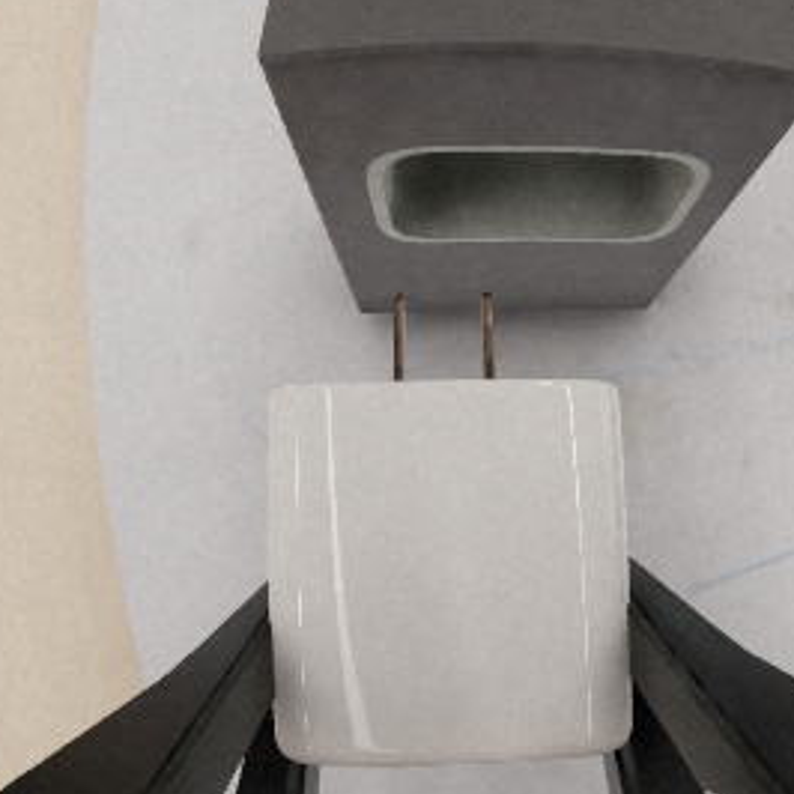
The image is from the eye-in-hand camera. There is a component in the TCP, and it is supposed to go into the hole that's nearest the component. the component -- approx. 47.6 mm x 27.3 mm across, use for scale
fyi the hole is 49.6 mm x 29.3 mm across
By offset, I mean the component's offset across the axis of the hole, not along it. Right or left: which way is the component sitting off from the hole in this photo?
left

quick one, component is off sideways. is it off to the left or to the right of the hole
to the left

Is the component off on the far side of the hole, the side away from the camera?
No

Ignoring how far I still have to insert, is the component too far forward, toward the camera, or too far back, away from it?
It's too far forward.
